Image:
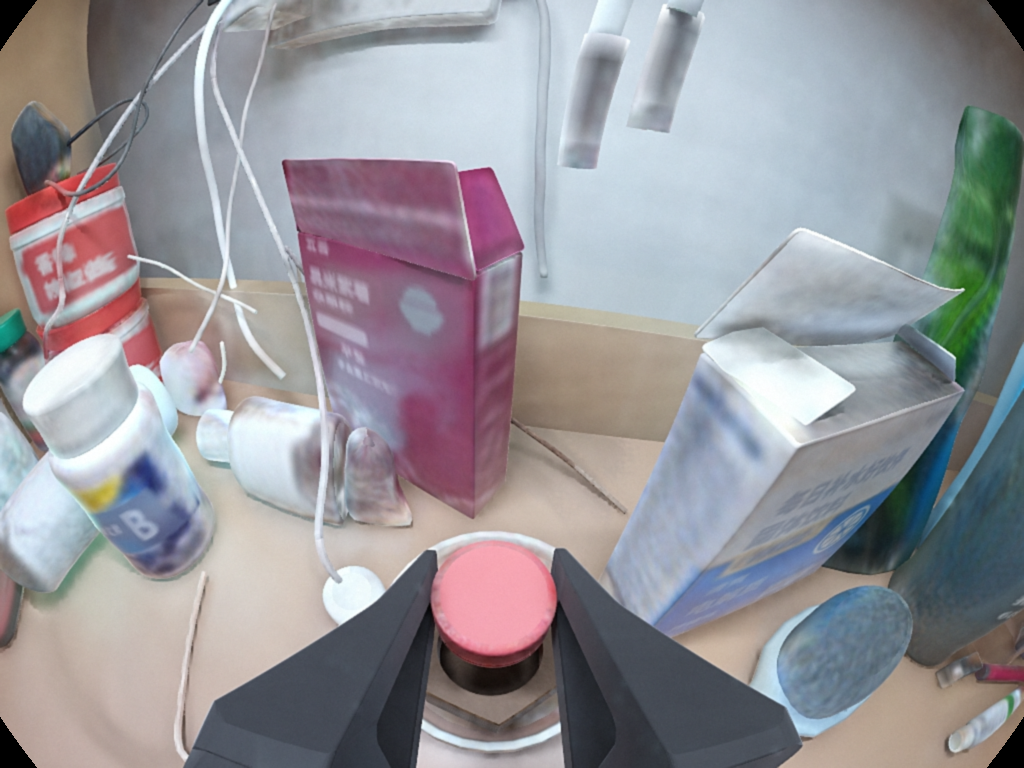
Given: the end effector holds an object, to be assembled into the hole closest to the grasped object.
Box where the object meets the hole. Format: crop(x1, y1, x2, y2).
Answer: crop(390, 520, 590, 720)
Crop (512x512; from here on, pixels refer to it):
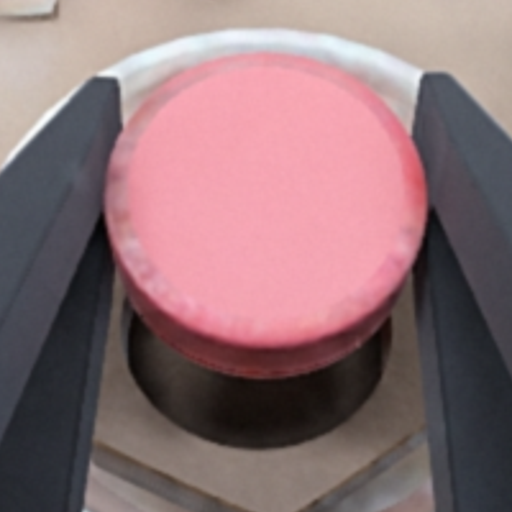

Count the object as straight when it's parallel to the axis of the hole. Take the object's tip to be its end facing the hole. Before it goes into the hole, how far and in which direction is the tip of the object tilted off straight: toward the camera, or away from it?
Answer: 6° away from the camera

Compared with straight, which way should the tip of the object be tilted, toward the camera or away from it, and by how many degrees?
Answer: Toward the camera, 6°

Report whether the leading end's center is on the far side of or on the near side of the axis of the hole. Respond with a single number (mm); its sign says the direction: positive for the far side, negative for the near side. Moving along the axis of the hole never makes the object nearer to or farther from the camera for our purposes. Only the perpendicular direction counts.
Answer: 2

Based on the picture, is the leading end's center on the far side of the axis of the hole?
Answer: yes
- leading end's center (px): (262, 238)
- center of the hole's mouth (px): (256, 324)
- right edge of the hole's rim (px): (392, 330)
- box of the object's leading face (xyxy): [114, 108, 409, 378]
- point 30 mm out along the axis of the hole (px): (262, 244)
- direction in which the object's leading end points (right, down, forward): [-0.06, 0.73, 0.68]
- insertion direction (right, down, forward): [-0.06, 0.80, 0.60]
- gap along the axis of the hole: 28 mm
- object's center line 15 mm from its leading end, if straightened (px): (266, 184)
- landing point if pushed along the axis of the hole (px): (257, 313)
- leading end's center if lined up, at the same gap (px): (261, 252)
